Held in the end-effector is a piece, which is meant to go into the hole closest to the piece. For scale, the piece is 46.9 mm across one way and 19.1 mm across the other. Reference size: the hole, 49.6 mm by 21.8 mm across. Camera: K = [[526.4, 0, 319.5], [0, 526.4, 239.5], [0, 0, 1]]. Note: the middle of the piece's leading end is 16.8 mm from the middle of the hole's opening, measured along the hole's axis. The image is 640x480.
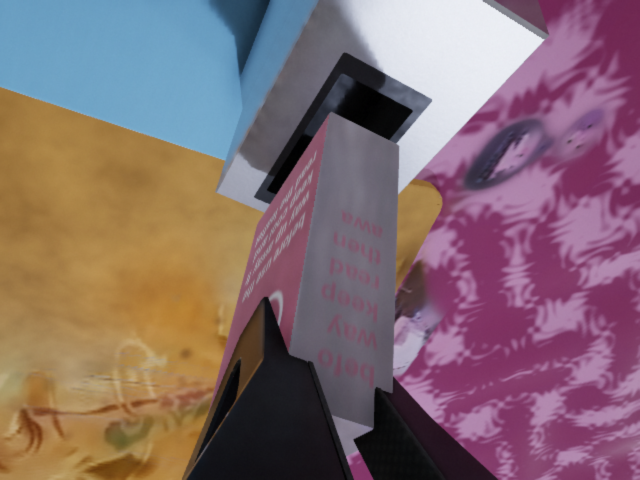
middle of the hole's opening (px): (333, 154)
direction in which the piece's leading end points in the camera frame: [0.12, -0.76, 0.64]
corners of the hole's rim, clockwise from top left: (341, 72), (413, 110), (326, 216), (266, 190)
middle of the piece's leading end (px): (321, 188)
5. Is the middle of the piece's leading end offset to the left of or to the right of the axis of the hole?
left
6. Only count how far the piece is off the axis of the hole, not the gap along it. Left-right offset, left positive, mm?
1.8 mm
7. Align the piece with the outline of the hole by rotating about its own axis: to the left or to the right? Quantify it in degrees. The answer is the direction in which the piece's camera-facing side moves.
0°
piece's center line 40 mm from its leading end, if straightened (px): (302, 315)
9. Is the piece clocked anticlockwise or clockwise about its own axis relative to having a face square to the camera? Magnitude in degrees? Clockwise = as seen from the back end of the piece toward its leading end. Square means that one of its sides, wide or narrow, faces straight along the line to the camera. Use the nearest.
clockwise, 20°
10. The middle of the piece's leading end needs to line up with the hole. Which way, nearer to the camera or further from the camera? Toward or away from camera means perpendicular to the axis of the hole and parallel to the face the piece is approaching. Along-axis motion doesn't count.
further
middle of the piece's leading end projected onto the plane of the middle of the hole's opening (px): (327, 147)
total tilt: 1°
